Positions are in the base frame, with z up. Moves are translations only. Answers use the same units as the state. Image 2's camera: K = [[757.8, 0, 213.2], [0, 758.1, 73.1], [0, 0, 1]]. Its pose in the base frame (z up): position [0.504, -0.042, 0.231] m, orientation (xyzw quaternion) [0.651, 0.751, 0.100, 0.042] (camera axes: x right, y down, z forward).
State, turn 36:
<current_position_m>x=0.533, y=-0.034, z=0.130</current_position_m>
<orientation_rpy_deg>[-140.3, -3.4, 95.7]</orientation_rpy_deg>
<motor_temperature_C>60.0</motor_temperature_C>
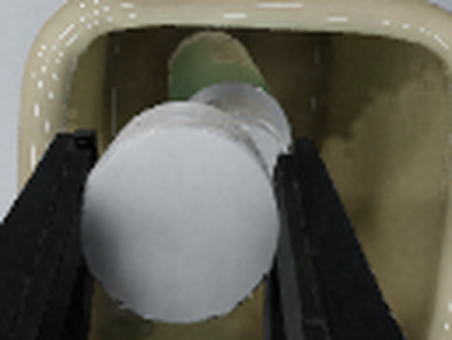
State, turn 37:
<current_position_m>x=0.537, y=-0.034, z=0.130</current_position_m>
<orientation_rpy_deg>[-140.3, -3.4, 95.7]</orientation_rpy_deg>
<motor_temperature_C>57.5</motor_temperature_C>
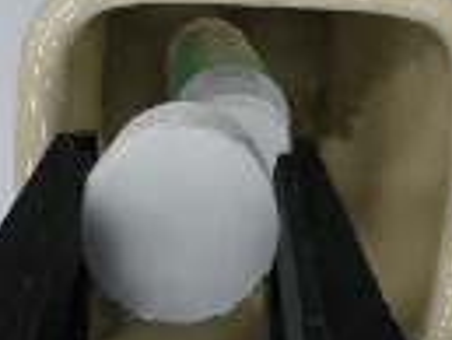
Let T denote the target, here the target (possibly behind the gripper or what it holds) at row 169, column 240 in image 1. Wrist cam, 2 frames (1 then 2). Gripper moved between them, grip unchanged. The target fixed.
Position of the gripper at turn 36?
x=0.533, y=-0.034, z=0.130
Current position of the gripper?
x=0.537, y=-0.034, z=0.130
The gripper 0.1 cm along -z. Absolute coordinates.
x=0.537, y=-0.034, z=0.129
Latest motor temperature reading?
57.5 C
